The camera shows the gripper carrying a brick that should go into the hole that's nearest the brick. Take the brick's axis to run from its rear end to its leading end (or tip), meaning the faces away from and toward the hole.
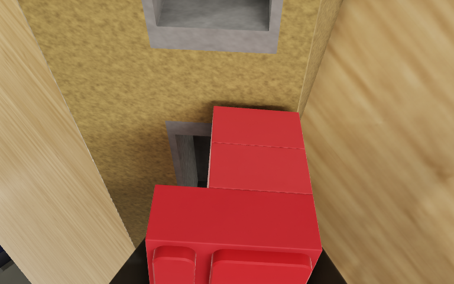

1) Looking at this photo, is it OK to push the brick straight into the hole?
Not yet. Swing the brick's rear end 3° left and 9° away from the camera, pivoting on its leading end. Turn it 5° counterclockwise, as seen from its rear end. Move the brick 5.7 mm left and 14.7 mm away from the camera. Then slide it straight in.

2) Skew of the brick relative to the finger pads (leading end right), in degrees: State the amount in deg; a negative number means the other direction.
-1

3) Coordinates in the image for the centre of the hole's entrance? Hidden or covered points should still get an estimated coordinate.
(218, 193)

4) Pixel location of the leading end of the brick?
(242, 189)

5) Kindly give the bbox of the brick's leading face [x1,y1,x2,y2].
[202, 105, 299, 247]

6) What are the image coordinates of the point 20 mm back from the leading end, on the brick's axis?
(243, 272)

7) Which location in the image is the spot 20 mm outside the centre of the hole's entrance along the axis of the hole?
(211, 268)

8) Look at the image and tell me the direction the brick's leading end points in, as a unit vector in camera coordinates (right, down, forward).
[0.01, -0.70, 0.71]

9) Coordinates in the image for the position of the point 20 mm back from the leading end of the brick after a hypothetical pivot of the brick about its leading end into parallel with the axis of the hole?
(237, 278)

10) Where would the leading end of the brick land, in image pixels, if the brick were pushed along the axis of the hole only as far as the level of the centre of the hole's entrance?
(243, 165)
